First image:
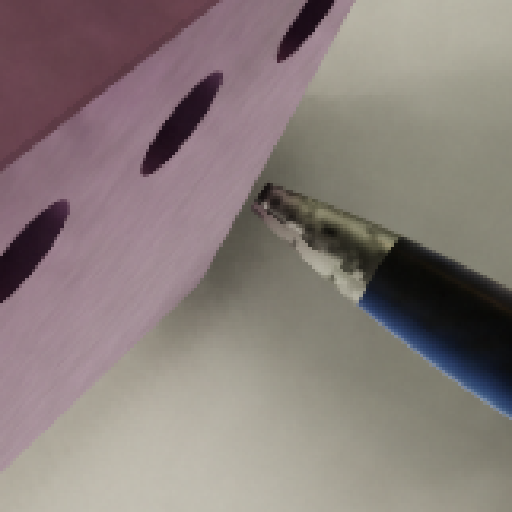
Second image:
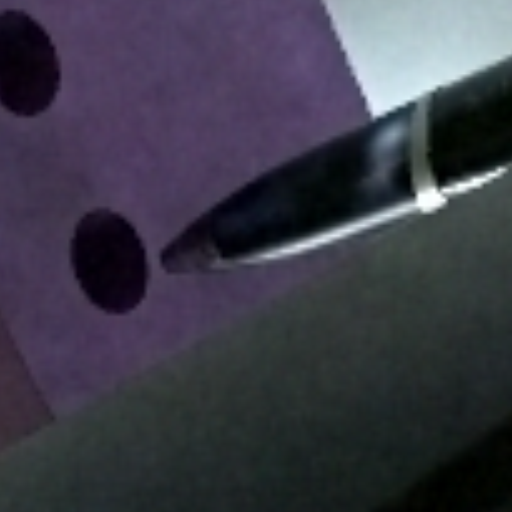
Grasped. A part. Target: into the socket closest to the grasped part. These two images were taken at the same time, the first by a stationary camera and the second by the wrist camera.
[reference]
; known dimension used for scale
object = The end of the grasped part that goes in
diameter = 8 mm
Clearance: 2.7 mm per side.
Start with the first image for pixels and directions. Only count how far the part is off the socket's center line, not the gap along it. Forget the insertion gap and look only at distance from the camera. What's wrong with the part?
Too close to the camera.

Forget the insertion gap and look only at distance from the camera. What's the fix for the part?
Move it away from the camera.

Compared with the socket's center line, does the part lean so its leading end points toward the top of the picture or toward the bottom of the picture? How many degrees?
6 degrees down

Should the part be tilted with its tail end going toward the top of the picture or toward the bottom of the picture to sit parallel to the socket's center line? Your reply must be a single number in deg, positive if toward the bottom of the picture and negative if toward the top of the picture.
6

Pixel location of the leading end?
[260, 196]

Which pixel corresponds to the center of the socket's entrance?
[181, 124]

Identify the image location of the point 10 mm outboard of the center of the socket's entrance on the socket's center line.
[256, 183]

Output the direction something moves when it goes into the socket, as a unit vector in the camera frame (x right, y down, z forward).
[-0.77, -0.63, 0.05]

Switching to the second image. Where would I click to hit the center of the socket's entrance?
[110, 261]

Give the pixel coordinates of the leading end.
[169, 260]

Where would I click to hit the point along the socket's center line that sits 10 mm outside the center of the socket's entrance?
[159, 246]

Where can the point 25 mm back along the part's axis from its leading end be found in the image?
[292, 210]

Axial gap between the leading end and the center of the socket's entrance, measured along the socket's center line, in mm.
11 mm

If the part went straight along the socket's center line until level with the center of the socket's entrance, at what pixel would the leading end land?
[113, 276]

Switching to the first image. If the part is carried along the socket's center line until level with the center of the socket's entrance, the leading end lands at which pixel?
[174, 127]
